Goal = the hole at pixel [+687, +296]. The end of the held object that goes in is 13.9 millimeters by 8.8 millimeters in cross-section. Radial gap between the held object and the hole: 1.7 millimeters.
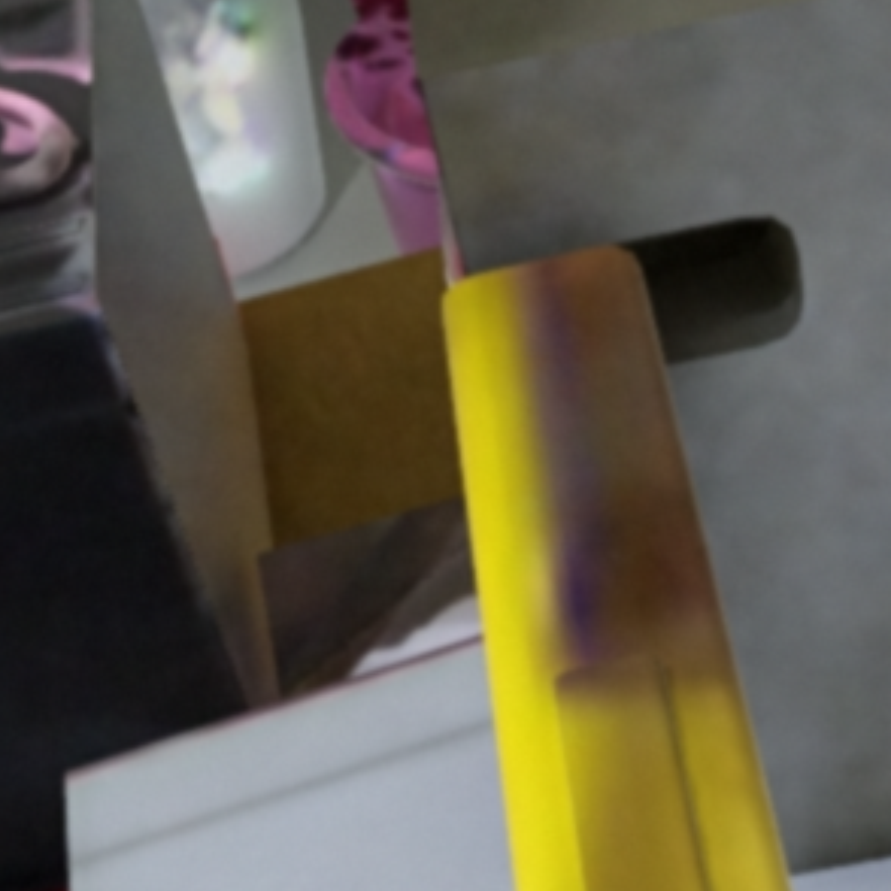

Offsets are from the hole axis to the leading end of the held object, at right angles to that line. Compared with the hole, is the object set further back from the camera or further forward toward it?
Further forward
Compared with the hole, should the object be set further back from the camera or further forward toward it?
Further back
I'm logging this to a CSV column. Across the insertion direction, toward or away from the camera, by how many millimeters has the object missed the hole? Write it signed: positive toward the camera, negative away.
8.9
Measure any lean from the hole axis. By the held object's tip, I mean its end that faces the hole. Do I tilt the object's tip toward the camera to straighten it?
No.
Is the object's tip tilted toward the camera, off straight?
Yes.
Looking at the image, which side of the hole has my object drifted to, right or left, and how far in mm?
Left, 10.0 mm
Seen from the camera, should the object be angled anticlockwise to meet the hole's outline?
No
